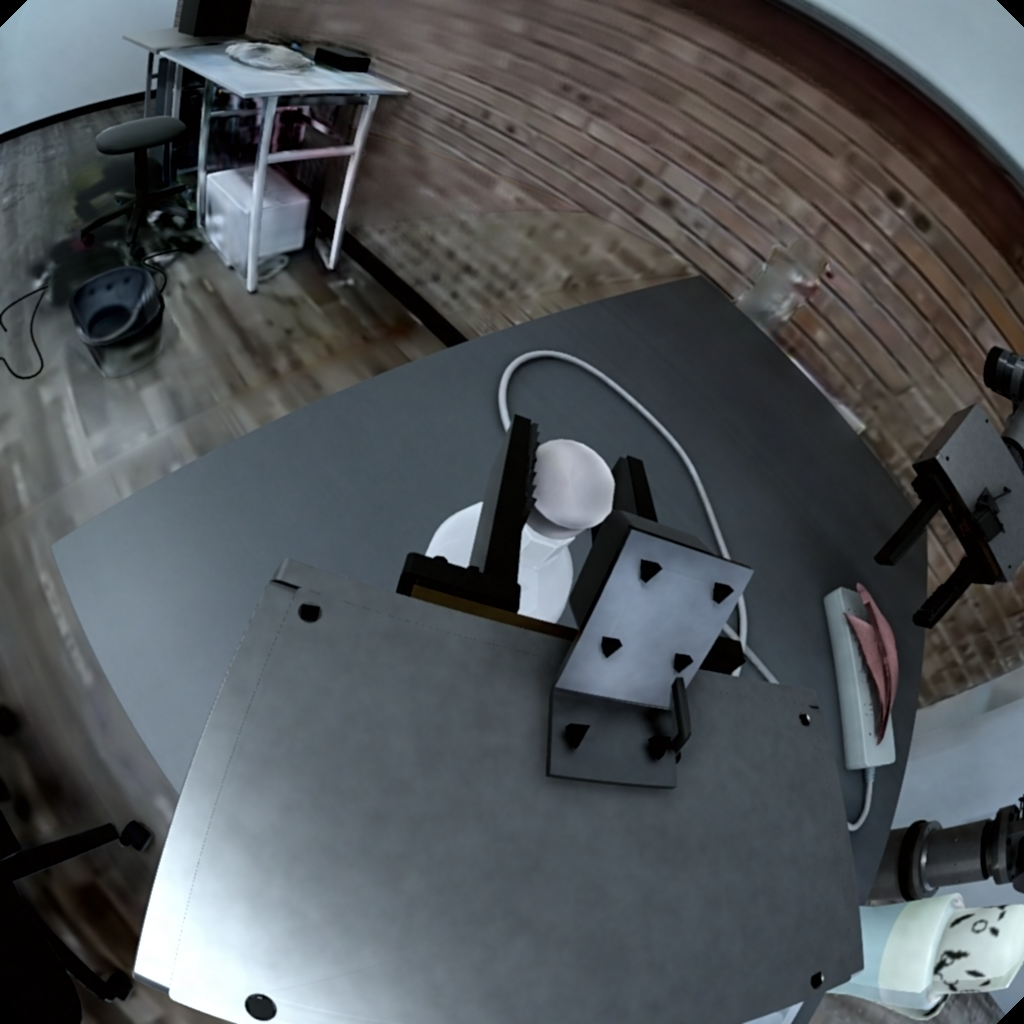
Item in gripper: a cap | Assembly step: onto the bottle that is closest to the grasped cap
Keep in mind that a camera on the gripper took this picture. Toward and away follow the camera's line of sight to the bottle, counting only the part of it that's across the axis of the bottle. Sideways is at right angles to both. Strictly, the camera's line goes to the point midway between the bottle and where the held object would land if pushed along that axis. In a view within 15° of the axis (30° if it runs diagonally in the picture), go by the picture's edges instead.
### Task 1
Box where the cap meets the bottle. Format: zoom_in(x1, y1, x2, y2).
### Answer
zoom_in(490, 460, 630, 600)
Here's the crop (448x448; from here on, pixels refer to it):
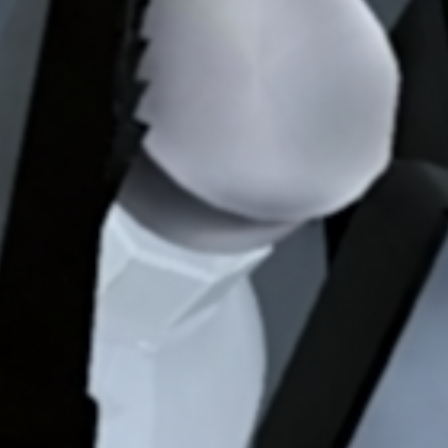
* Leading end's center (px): (208, 129)
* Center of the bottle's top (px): (182, 183)
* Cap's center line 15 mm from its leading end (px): (256, 77)
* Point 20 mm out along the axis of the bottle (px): (259, 93)
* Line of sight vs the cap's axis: 31 degrees
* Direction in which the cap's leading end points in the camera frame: [-0.28, 0.36, 0.89]
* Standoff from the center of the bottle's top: 5 mm
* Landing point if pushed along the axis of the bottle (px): (190, 149)
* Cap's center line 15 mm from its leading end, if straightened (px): (265, 59)
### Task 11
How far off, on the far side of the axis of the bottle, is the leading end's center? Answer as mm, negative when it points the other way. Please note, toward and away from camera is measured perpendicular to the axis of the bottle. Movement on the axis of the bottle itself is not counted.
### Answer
5
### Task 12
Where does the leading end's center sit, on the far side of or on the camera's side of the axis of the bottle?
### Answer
Far side
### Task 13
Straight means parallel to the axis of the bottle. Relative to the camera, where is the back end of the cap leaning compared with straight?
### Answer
Toward the camera
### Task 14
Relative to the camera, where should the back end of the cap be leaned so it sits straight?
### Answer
Away from the camera
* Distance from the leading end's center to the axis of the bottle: 5 mm
